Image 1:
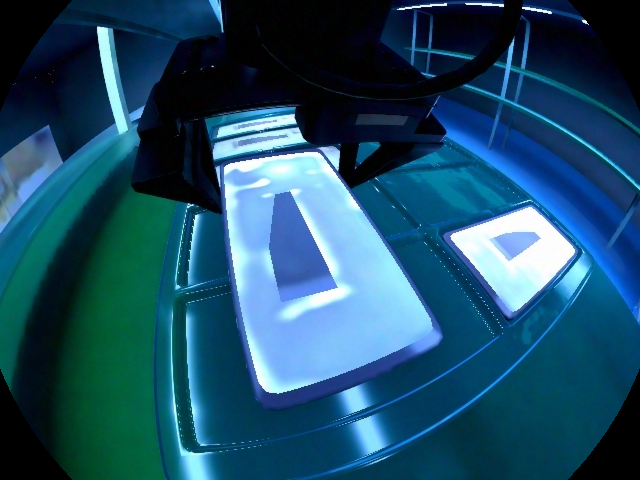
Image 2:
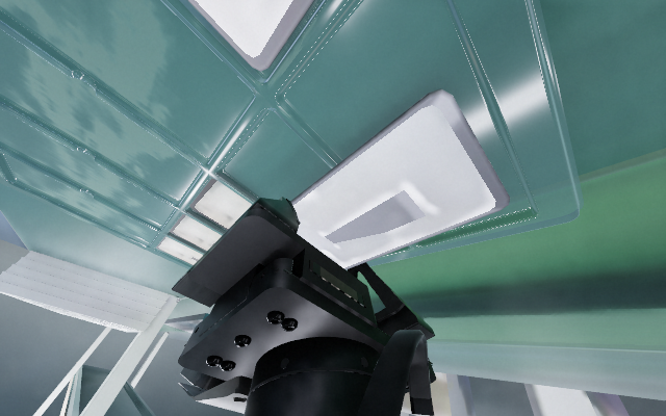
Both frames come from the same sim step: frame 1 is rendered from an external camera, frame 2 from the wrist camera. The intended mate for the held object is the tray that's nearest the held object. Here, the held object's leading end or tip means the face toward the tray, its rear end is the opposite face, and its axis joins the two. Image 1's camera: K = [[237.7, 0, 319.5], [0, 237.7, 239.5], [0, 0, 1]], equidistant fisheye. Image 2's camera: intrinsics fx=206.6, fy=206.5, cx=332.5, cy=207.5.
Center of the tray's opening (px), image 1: (310, 260)
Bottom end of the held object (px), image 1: (300, 229)
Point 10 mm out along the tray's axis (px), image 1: (309, 249)
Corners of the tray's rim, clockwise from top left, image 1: (191, 207), (366, 172), (501, 335), (189, 450)
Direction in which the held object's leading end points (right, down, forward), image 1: [-0.08, 0.66, 0.75]
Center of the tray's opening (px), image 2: (358, 191)
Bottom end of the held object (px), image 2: (355, 219)
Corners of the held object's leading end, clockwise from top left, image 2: (251, 231), (443, 80), (511, 200), (318, 277)
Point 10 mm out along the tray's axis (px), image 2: (356, 199)
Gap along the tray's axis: 26 mm
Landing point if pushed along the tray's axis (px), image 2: (359, 195)
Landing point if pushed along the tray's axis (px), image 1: (303, 259)
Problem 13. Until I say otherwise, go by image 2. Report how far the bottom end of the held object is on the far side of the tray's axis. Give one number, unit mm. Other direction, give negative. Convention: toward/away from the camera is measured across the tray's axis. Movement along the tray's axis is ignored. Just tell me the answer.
5
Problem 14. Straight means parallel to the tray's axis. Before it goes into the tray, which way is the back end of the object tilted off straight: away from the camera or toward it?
The back end is tilted 7° toward the camera.
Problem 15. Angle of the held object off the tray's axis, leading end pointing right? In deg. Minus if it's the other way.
-2
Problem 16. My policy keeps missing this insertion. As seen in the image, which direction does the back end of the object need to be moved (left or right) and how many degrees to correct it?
Left, 2 degrees
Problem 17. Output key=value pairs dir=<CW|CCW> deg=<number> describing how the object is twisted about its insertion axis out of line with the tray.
dir=CCW deg=2
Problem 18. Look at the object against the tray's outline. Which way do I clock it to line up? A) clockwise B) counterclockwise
A
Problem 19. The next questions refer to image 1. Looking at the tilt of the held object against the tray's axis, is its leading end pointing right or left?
Left
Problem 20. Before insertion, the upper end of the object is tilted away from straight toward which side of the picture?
Right
